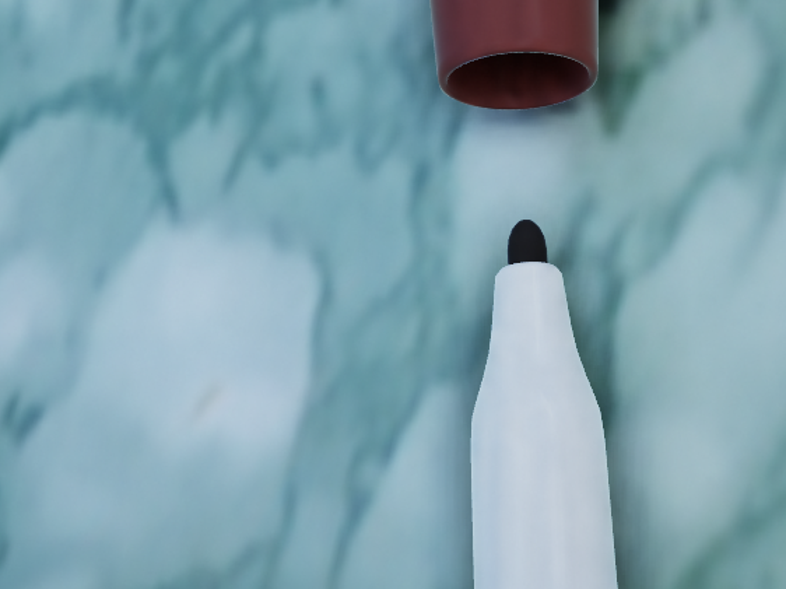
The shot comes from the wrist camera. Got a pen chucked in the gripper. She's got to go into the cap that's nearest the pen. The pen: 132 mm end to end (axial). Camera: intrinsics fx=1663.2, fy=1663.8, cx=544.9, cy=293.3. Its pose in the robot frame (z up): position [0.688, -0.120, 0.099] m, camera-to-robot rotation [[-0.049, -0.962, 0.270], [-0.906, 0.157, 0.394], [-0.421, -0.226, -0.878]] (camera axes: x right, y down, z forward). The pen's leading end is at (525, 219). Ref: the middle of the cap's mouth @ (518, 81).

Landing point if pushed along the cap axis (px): (517, 68)
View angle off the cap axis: 67.6 degrees
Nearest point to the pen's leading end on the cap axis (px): (526, 229)
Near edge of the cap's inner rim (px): (517, 53)
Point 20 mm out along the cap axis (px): (534, 378)
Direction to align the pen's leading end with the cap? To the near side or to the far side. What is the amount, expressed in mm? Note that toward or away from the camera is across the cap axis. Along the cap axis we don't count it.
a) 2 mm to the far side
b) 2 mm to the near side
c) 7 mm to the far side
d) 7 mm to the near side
a
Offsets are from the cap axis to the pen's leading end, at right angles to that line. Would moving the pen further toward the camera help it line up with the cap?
No
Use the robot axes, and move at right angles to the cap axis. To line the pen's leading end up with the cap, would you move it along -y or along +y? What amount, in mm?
1 mm +y
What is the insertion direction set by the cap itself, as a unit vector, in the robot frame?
[1.00, 0.00, 0.01]
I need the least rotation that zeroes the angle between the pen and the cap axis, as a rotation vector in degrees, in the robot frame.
[0, 0, 0]
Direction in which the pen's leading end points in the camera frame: [-0.06, -0.96, 0.26]
